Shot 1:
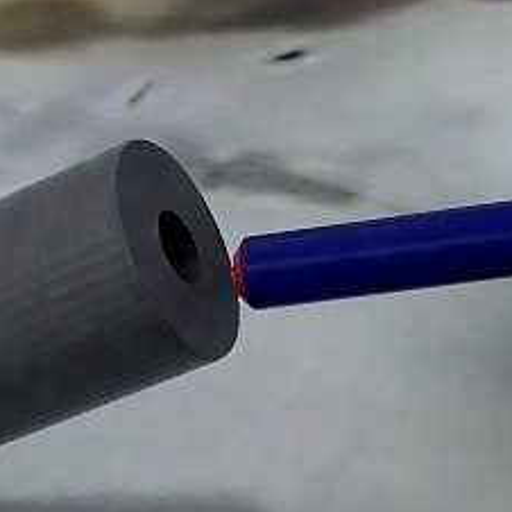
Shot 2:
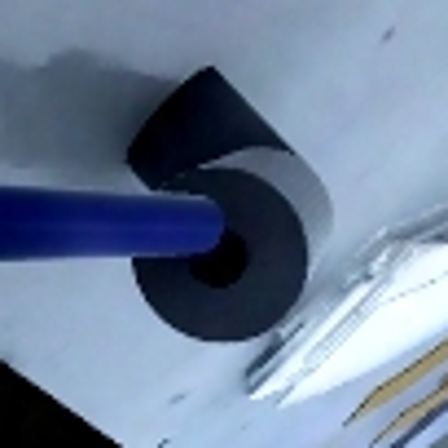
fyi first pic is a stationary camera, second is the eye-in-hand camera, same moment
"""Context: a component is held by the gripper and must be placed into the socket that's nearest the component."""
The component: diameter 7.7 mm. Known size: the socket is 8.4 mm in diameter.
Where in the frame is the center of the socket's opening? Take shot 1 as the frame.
(179, 247)
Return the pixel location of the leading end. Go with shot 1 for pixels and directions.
(232, 276)
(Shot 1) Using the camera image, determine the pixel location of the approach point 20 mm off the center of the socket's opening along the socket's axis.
(348, 176)
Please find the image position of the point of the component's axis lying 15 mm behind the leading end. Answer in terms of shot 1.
(377, 256)
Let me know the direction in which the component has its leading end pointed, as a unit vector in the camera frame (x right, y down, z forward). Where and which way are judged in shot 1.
[-0.97, 0.14, 0.21]
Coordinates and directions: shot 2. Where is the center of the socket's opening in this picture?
(216, 257)
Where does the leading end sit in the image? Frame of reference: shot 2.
(205, 224)
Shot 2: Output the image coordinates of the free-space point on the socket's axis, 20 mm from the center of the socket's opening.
(184, 285)
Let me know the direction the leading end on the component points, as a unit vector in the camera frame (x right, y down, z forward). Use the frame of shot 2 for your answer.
[0.62, -0.03, 0.79]
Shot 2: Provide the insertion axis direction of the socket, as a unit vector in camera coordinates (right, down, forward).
[0.36, -0.17, 0.92]
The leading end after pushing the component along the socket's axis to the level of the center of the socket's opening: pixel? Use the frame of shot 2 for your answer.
(212, 219)
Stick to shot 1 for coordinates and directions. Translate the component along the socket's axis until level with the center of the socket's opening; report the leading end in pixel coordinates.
(191, 293)
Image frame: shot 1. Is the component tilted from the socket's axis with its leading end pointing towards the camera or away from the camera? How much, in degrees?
12° towards
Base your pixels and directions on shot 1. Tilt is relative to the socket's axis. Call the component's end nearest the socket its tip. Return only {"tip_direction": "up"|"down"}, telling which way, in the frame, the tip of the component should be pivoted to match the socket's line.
{"tip_direction": "down"}
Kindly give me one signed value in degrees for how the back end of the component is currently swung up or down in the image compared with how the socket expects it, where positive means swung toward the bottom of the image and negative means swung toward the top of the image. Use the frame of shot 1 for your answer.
+15°
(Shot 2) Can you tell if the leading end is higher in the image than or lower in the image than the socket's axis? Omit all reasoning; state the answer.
Higher
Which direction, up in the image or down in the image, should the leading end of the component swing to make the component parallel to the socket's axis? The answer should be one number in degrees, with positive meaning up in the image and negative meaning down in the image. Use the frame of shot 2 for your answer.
7
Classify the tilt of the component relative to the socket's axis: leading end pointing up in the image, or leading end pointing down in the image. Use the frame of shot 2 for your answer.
Down
